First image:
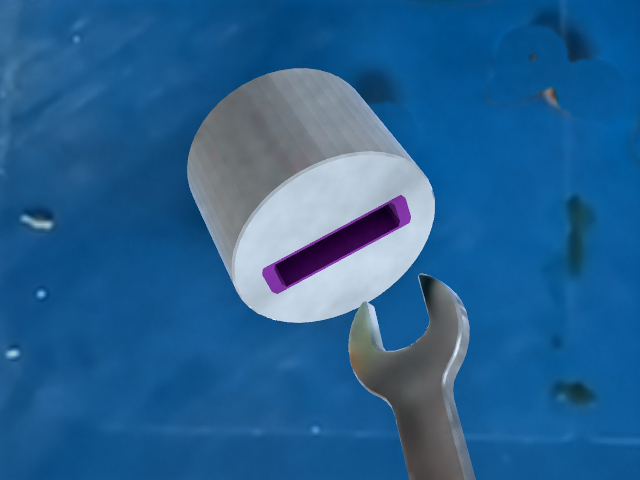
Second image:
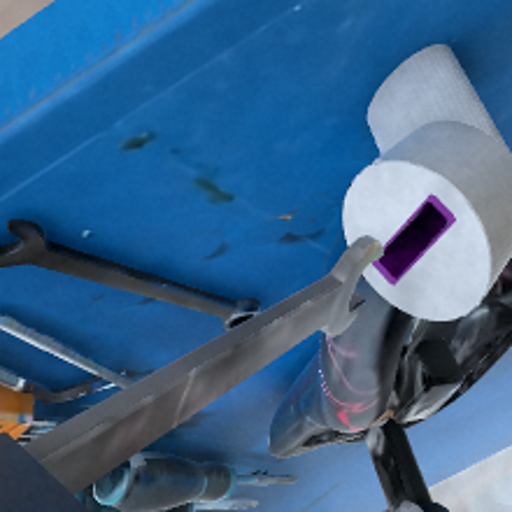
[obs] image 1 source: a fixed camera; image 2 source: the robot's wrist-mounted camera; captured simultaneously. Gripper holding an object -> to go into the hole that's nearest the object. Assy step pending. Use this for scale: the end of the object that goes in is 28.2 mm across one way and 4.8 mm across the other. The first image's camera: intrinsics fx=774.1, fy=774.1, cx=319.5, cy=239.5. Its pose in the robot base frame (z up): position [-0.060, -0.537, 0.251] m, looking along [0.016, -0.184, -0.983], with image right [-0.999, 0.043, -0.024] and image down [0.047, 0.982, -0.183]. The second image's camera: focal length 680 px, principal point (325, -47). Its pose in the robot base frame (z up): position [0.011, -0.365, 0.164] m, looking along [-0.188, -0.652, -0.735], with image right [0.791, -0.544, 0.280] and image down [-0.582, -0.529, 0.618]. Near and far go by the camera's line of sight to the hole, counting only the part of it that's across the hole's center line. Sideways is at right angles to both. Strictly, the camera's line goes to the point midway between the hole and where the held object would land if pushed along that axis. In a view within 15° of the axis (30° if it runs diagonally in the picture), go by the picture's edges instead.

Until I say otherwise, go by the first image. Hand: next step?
Tilt the object's rear end 17° right and 5° towards the camera, pivoting on its leading end. Roll it 21° clockwise, as seen from its rear end. Shift the object 5.5 mm left and 3.3 mm towards the camera. Then push it straight in.
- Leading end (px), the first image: (395, 290)
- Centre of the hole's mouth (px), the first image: (338, 245)
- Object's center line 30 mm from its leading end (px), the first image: (425, 414)
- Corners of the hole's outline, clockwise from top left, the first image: (272, 266), (393, 201), (401, 224), (284, 288)
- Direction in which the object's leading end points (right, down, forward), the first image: [-0.15, -0.81, 0.57]
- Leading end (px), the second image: (368, 273)
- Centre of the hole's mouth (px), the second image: (411, 241)
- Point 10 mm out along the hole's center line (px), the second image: (396, 257)
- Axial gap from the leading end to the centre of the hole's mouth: 17.7 mm
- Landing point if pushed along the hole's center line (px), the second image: (396, 245)
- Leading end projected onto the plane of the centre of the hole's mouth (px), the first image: (362, 240)
